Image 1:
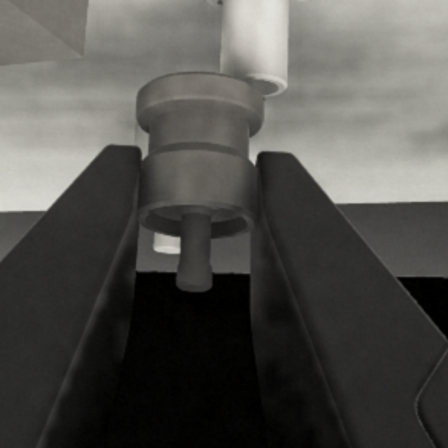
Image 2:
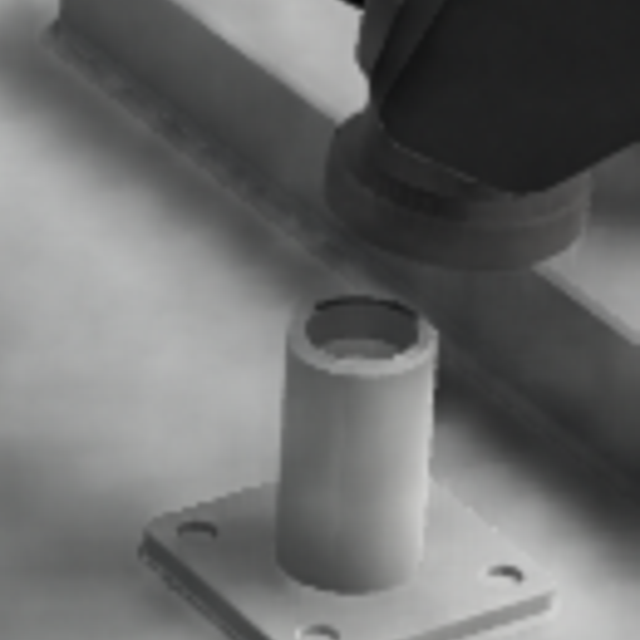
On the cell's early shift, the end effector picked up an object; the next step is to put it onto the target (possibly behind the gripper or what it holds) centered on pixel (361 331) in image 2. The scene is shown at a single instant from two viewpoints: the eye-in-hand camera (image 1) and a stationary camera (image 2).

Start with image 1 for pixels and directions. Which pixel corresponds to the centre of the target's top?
(253, 87)
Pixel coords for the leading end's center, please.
(200, 97)
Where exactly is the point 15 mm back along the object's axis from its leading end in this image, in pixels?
(196, 222)
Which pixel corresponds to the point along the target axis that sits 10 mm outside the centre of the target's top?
(251, 166)
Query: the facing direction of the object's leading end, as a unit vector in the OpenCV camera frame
[0.06, -0.90, 0.44]
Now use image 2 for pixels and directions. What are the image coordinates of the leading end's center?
(451, 209)
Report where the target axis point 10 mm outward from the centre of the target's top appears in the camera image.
(371, 176)
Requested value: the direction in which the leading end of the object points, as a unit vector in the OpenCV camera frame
[-0.03, 0.83, 0.56]
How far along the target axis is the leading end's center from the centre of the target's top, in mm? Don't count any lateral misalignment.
3.7 mm
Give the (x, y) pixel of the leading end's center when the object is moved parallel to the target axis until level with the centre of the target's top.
(447, 265)
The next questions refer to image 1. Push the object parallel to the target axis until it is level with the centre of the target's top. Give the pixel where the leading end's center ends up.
(201, 67)
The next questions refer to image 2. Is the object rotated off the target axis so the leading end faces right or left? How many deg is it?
6° left
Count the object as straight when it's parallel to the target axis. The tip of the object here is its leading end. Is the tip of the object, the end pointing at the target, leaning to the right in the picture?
No
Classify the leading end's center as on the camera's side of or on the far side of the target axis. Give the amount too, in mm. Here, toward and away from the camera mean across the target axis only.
7.9 mm to the far side
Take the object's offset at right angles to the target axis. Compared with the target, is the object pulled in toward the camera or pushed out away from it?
Pushed out
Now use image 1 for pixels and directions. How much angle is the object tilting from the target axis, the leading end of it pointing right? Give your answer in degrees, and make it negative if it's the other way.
-1
